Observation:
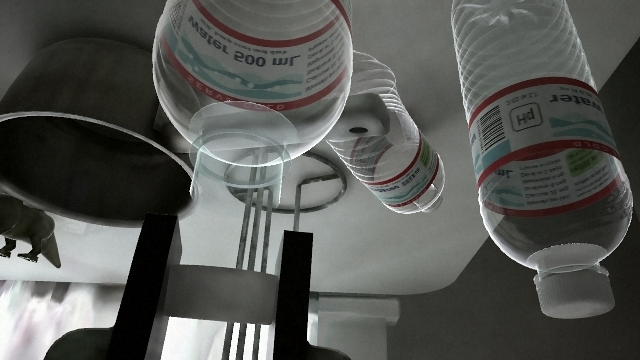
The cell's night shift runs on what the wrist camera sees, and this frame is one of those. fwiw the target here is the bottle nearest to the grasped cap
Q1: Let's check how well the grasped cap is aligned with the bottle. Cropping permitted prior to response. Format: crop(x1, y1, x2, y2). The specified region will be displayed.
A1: crop(120, 90, 390, 360)
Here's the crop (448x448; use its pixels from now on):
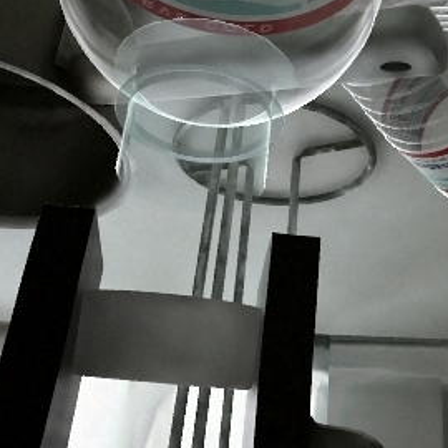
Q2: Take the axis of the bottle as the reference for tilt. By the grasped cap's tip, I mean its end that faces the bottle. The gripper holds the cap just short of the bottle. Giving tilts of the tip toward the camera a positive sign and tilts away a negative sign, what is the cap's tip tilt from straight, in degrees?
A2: +15°
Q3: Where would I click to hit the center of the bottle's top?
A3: [199, 121]
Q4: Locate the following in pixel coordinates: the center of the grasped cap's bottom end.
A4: [174, 303]
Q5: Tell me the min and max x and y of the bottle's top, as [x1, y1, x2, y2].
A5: [115, 70, 283, 164]
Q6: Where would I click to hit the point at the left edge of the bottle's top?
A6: [113, 109]
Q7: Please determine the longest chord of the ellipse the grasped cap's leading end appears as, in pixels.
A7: 191 px
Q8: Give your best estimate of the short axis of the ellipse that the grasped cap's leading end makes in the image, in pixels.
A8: 17 px
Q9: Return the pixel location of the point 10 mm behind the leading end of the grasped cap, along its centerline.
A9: [164, 373]
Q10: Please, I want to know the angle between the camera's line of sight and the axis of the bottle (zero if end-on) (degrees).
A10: 57°
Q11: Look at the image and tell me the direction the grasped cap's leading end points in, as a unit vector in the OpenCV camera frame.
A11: [0.08, -0.95, 0.29]
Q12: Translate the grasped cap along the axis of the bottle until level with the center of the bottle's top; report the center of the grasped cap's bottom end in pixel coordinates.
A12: [200, 121]
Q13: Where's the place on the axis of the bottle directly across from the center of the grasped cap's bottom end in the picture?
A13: [173, 303]
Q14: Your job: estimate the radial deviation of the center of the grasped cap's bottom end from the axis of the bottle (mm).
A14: 0 mm
